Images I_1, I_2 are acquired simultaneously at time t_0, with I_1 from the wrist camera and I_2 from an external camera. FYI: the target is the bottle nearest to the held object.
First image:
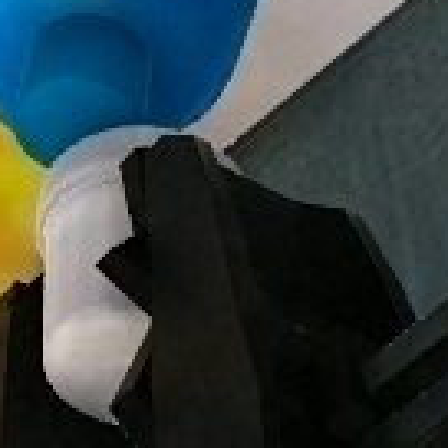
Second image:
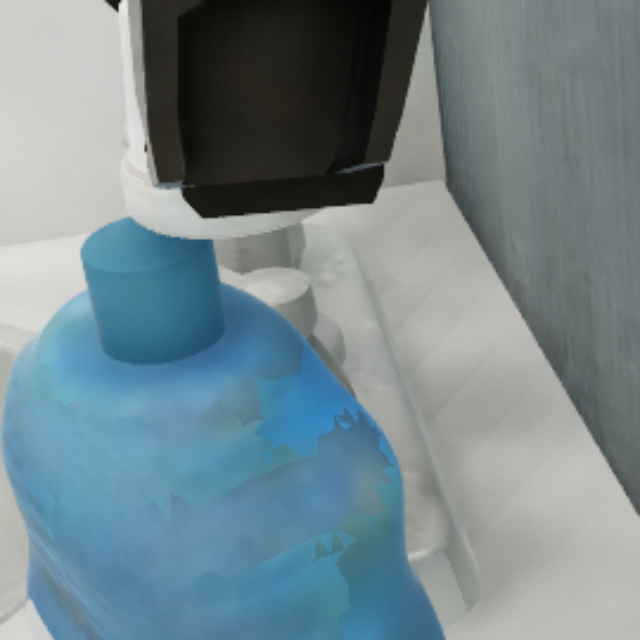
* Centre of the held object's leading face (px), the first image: [146, 205]
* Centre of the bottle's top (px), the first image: [77, 129]
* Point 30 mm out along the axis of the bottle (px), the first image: [44, 330]
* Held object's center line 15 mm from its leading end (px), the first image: [139, 303]
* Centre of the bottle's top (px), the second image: [144, 237]
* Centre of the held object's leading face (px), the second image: [236, 192]
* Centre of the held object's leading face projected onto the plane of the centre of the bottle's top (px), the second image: [241, 224]
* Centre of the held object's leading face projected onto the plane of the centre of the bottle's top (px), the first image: [149, 182]
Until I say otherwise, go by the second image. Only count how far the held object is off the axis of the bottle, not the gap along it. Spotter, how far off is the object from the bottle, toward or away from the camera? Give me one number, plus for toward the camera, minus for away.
+1 mm
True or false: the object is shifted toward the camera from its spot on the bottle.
True
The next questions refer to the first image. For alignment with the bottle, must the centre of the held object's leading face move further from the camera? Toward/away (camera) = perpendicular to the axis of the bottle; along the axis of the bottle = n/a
No
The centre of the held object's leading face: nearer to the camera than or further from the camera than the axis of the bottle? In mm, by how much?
7 mm further
